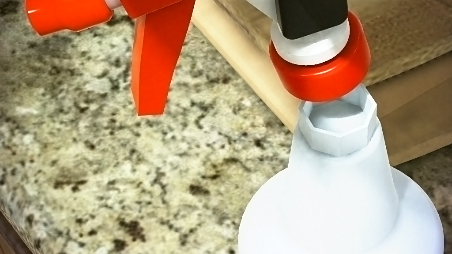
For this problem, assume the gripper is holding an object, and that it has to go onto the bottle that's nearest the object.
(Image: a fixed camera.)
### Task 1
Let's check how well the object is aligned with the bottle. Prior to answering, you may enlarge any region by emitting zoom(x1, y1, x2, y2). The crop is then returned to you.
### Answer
zoom(200, 0, 390, 190)
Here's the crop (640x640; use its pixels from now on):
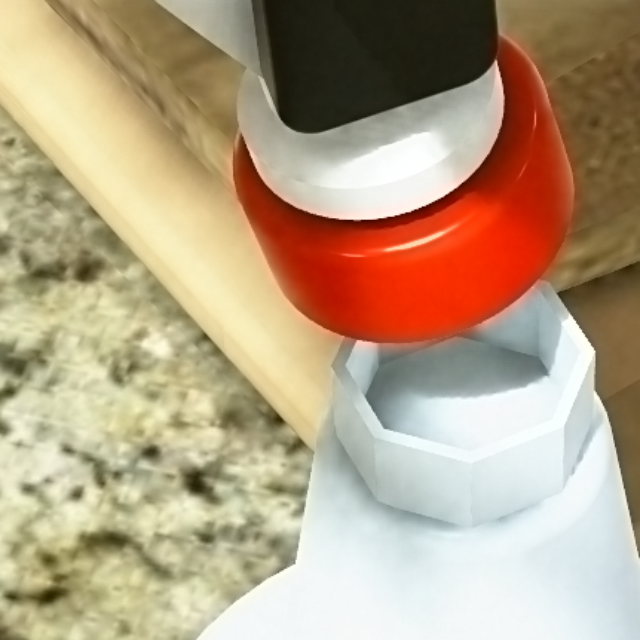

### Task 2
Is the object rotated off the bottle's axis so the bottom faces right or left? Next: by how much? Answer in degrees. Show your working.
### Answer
Bottom at [417, 211]
10 mm back along its center line: [396, 155]
If it were straight, that would be at [415, 147]
The difference has a component of 19.6 px left
At about 9.82 px/mm, that's 19.6 / 9.82 = 2.0 mm
Its tail end leans asin(2.0 / 10) = 12° that way, so its bottom points right
So: Right, 12°

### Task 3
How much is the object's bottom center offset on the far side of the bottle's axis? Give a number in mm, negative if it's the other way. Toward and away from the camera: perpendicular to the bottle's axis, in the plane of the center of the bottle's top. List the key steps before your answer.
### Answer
Bottom at [417, 211], bottle at [462, 358]
Gap along the axis ≈ 13.3 mm
Pushed straight on, it lands at [420, 293]
Its miss has a component of 65.7 px away from the camera
Scale that way ≈ 7.29 px/mm
Offset = 65.7 / 7.29 = 9.0 mm
So: 9.0

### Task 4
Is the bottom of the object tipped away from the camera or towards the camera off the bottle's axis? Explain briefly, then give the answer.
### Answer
Bottom at [417, 211]
10 mm back along its center line: [396, 155]
If it were straight, that would be at [415, 147]
The difference has a component of 5.5 px towards the camera
At about 7.3 px/mm, that's 5.5 / 7.3 = 0.8 mm
Its tail end leans asin(0.8 / 10) = 5° that way, so its bottom points away from the camera
So: Away
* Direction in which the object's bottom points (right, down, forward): [0.29, 0.53, 0.80]
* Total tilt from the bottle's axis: 12°
